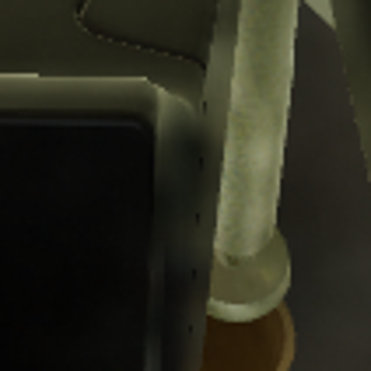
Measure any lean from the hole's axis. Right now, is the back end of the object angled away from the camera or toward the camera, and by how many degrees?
Toward the camera, 2 degrees
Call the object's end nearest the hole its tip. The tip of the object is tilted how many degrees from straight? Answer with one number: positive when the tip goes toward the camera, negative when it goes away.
-2°
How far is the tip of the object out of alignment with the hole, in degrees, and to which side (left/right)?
5 degrees, right
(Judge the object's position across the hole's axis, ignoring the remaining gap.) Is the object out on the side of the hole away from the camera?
Yes
